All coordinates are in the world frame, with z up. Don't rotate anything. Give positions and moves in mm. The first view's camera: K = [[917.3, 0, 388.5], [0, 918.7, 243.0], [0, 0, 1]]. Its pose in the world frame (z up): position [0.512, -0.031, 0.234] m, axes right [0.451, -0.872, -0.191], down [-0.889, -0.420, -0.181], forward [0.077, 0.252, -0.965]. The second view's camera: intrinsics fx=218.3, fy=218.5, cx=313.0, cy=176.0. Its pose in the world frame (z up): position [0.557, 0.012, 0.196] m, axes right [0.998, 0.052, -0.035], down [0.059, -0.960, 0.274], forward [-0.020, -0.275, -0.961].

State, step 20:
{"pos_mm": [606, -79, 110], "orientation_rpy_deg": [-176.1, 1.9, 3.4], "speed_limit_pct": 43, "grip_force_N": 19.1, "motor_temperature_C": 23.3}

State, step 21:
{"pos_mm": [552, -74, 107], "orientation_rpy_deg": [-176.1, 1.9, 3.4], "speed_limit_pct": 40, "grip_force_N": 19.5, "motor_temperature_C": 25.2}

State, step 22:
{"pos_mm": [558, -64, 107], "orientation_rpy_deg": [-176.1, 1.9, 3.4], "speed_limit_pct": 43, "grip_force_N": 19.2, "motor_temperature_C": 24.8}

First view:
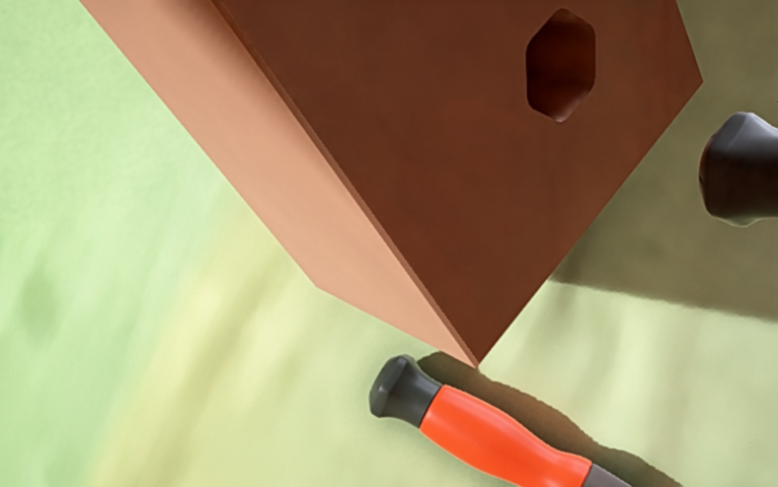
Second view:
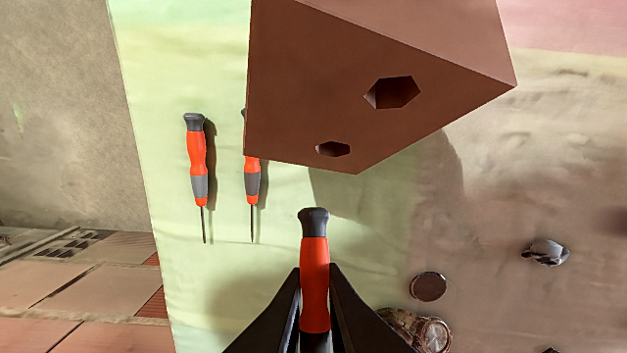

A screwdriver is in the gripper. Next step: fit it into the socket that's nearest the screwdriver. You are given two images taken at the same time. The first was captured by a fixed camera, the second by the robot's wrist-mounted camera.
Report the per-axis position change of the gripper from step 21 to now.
[6, 10, 0]
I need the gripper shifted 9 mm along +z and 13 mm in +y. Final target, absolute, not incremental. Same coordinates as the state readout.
[558, -51, 116]
